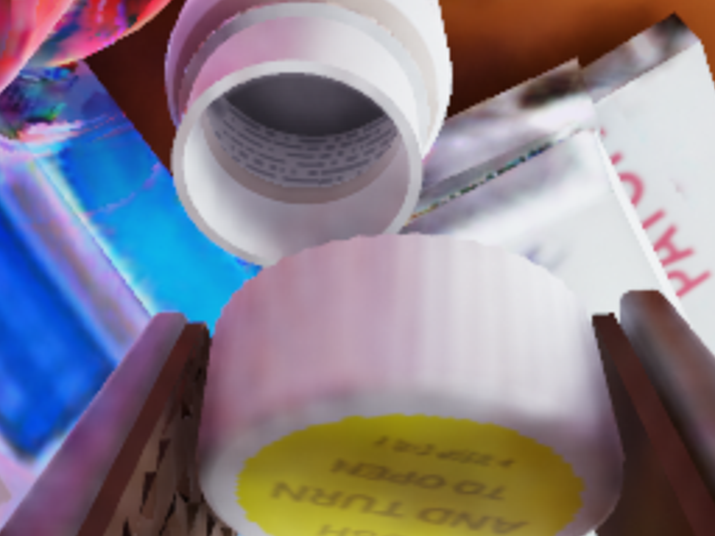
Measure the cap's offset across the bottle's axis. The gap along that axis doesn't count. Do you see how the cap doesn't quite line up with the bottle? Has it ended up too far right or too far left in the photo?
It's ended up too far right.
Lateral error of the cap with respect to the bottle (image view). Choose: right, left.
Right
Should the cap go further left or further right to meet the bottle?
left
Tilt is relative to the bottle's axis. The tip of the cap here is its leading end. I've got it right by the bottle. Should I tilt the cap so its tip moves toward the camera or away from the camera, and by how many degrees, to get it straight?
Tip away from the camera, 11°
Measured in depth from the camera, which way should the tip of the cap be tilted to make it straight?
Away from the camera
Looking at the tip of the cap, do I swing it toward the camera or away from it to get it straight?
Away
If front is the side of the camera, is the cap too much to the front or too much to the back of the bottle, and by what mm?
Too much to the back, 5.2 mm.
